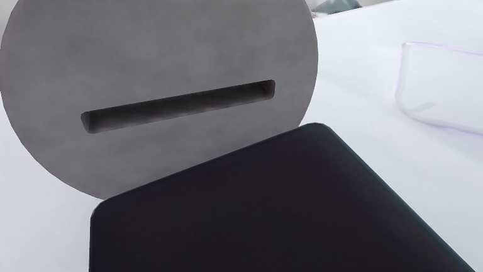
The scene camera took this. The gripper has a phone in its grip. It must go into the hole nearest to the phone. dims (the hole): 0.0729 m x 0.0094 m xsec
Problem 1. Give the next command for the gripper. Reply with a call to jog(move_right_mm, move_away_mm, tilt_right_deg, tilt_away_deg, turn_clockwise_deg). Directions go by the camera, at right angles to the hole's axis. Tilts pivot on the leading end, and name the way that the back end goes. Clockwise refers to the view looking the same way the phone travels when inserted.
jog(-0.9, -1.8, 0, 0, 9)
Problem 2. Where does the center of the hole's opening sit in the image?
(187, 105)
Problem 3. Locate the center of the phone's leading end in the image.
(216, 165)
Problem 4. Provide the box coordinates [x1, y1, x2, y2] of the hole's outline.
[81, 80, 275, 131]
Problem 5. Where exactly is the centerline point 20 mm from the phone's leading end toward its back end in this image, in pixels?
(239, 217)
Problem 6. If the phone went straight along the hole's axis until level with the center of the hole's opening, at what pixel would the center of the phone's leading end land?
(191, 107)
